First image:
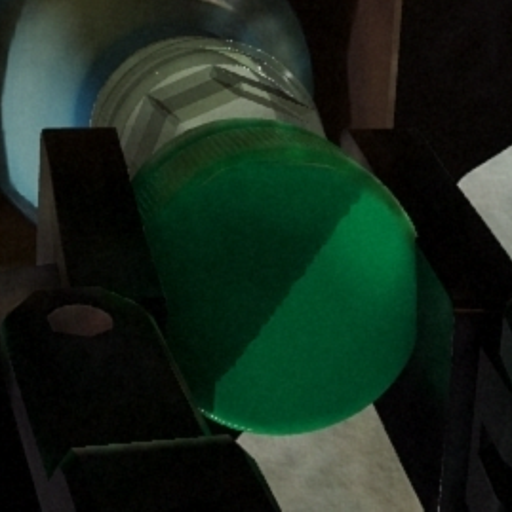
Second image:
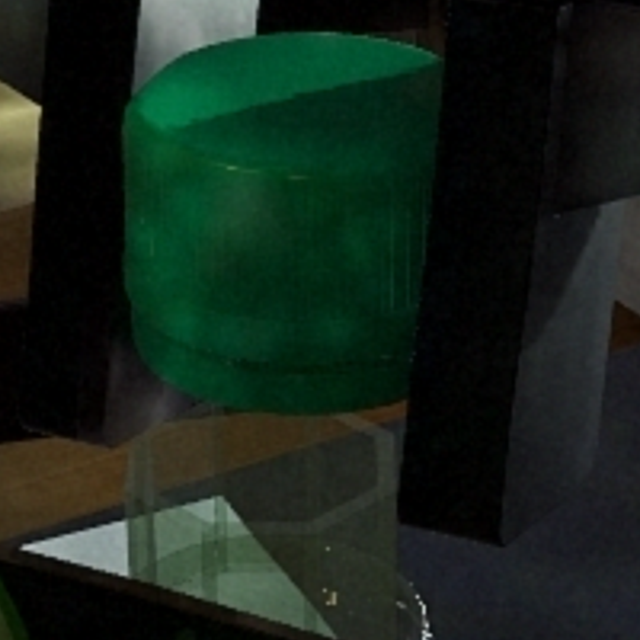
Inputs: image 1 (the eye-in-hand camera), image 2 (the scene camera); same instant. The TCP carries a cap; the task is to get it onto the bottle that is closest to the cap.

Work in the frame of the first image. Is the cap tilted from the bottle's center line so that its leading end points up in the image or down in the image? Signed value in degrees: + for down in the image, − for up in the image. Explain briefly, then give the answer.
Leading end at (241, 247)
10 mm back along its center line: (263, 271)
If it were straight, that would be at (264, 272)
The difference has a component of 1.2 px up in the image
At about 11.01 px/mm, that's 1.2 / 11.01 = 0.1 mm
Its back end leans asin(0.1 / 10) = 1° that way, so its leading end points down in the image
=> 1
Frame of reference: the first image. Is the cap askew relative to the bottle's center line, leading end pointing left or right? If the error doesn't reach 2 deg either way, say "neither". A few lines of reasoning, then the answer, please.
Leading end at (241, 247)
10 mm back along its center line: (263, 271)
If it were straight, that would be at (264, 272)
The difference has a component of 1.3 px left
At about 11.14 px/mm, that's 1.3 / 11.14 = 0.1 mm
Its back end leans asin(0.1 / 10) = 1° that way, so its leading end points right
=> neither
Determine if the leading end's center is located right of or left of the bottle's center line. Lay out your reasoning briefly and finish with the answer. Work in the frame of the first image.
Leading end at (241, 247), bottle at (242, 185)
Gap along the axis ≈ 9.2 mm
Pushed straight on, it lands at (223, 226)
Its miss has a component of 18.6 px left
Scale that way ≈ 9.9 px/mm
Offset = 18.6 / 9.9 = 1.9 mm
=> Left
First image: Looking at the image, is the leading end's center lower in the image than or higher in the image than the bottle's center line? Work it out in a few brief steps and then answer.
Leading end at (241, 247), bottle at (242, 185)
Gap along the axis ≈ 9.2 mm
Pushed straight on, it lands at (223, 226)
Its miss has a component of 40.8 px down in the image
Scale that way ≈ 9.81 px/mm
Offset = 40.8 / 9.81 = 4.2 mm
=> Lower
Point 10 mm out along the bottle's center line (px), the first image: (263, 205)
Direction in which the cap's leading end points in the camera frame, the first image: [-0.02, -0.05, 1.00]
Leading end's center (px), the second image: (306, 329)
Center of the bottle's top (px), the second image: (261, 462)
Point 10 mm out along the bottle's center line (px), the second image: (258, 339)
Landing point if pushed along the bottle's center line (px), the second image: (308, 440)
